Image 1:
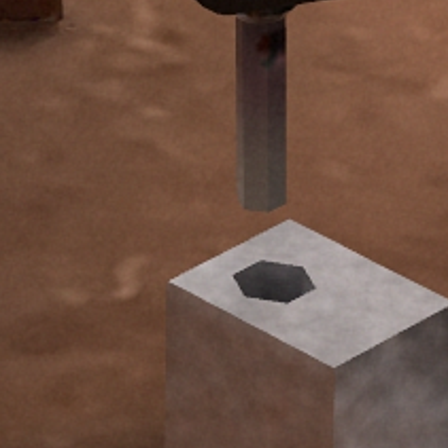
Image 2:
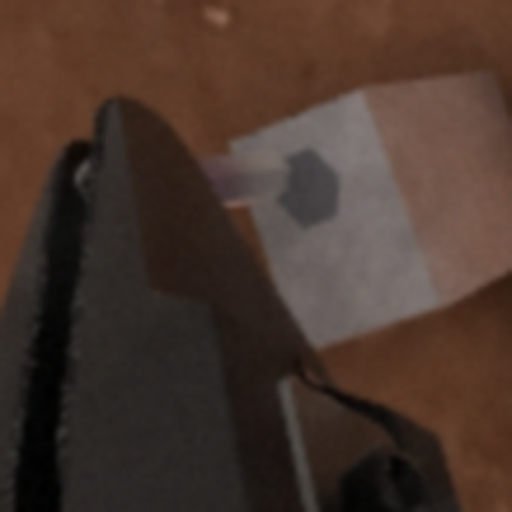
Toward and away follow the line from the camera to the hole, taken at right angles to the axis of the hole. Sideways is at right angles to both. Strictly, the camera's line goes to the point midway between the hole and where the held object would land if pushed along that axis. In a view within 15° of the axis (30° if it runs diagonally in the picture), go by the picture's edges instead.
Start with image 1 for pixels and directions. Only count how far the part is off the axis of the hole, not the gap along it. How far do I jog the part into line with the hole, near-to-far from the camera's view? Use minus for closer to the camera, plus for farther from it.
-1.6 mm
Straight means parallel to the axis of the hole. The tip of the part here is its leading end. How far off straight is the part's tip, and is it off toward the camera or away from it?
2°, toward the camera
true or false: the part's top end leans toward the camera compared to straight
false
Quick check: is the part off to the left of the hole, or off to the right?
It's off to the left.
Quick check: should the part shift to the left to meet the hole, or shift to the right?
It should shift to the right.
